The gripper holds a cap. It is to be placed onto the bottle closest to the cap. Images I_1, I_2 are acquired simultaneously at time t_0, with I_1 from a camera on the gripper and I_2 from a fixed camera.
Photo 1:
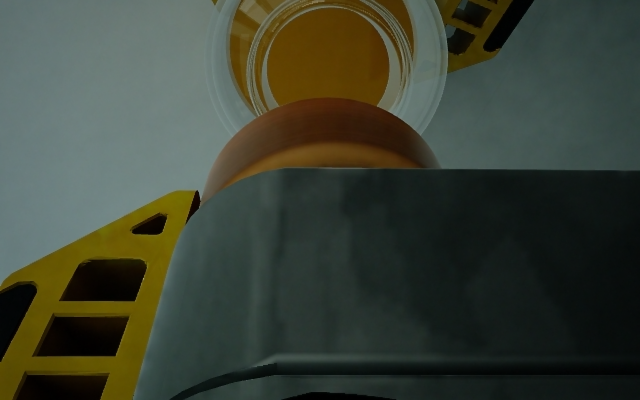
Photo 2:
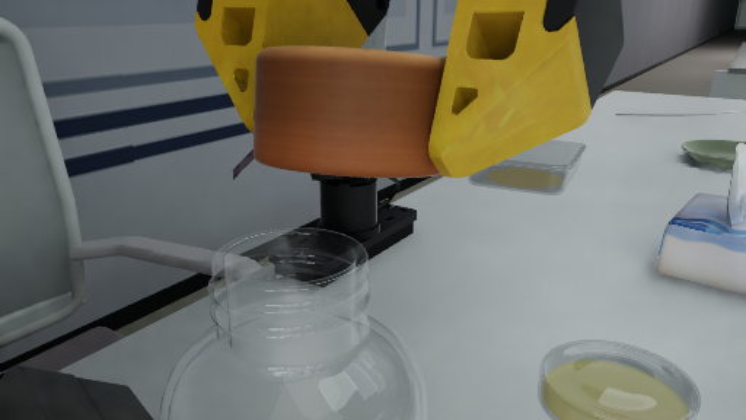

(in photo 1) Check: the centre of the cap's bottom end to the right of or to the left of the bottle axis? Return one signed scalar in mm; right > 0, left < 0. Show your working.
Leading end at [325, 212], bottle at [331, 80]
Gap along the axis ≈ 15.5 mm
Pushed straight on, it lands at [323, 191]
Its miss has a component of 7.4 px left
Scale that way ≈ 4.56 px/mm
Offset = 7.4 / 4.56 = 1.6 mm
So: -1.6

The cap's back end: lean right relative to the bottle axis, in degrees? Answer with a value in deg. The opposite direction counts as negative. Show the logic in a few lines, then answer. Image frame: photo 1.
Leading end at [325, 212]
10 mm back along its center line: [328, 236]
If it were straight, that would be at [327, 228]
The difference has a component of 1.1 px right
At about 5.29 px/mm, that's 1.1 / 5.29 = 0.2 mm
Its back end leans asin(0.2 / 10) = 1° that way, so its leading end points left
So: 1

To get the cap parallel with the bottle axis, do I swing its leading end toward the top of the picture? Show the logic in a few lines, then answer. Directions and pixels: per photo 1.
Leading end at [325, 212]
10 mm back along its center line: [328, 236]
If it were straight, that would be at [327, 228]
The difference has a component of 7.8 px toward the bottom of the picture
At about 4.99 px/mm, that's 7.8 / 4.99 = 1.6 mm
Its back end leans asin(1.6 / 10) = 9° that way, so its leading end points toward the top of the picture
So: no

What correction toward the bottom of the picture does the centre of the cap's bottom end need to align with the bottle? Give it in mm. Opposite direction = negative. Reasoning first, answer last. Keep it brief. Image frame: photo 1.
Leading end at [325, 212], bottle at [331, 80]
Gap along the axis ≈ 15.5 mm
Pushed straight on, it lands at [323, 191]
Its miss has a component of 111.1 px toward the bottom of the picture
Scale that way ≈ 4.49 px/mm
Offset = 111.1 / 4.49 = 24.7 mm
So: -24.7
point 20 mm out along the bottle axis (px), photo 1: [335, 93]
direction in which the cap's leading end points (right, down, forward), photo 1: [-0.04, -0.44, 0.90]
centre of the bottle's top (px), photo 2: [290, 253]
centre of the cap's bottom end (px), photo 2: [352, 165]
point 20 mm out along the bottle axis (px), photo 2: [286, 168]
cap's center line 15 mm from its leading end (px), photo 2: [355, 105]
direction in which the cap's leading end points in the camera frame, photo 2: [-0.06, 0.98, 0.18]
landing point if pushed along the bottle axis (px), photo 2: [352, 222]
